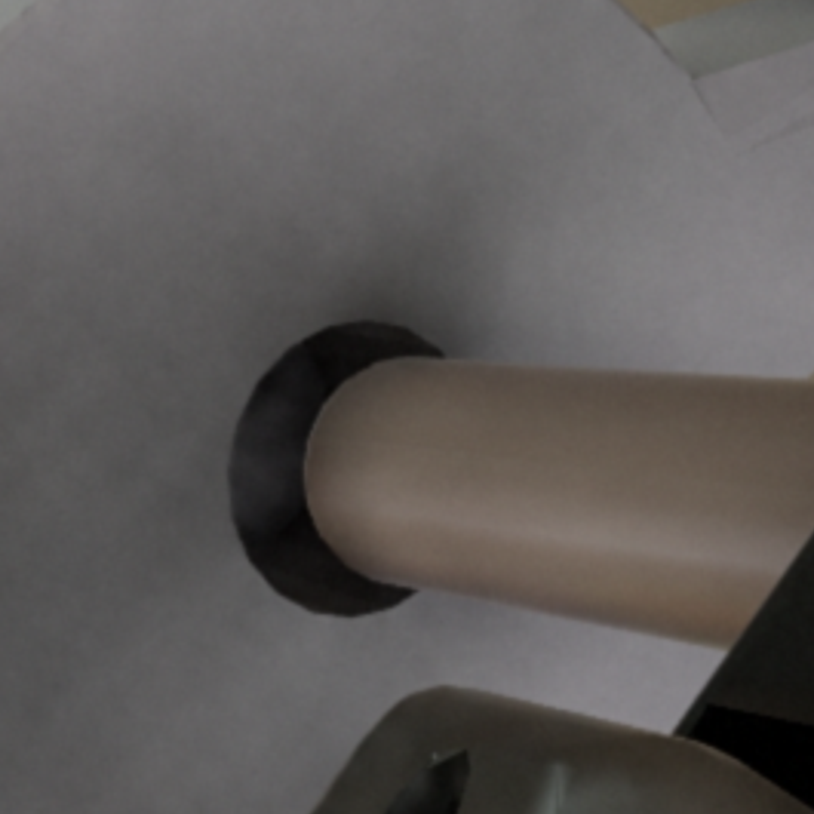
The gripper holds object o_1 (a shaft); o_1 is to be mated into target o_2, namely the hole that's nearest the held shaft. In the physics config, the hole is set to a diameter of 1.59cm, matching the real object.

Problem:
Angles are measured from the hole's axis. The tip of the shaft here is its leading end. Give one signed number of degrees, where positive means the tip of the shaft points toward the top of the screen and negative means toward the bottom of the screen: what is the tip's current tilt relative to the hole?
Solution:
-3

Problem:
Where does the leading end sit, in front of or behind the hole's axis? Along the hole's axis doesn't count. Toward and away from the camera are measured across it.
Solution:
Behind
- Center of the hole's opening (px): (359, 468)
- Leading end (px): (393, 468)
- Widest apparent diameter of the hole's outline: 298 px
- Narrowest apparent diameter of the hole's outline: 250 px
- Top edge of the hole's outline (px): (395, 323)
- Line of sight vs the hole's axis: 31°

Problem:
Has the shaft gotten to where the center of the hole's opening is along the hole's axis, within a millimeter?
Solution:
Yes
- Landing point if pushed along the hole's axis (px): (390, 467)
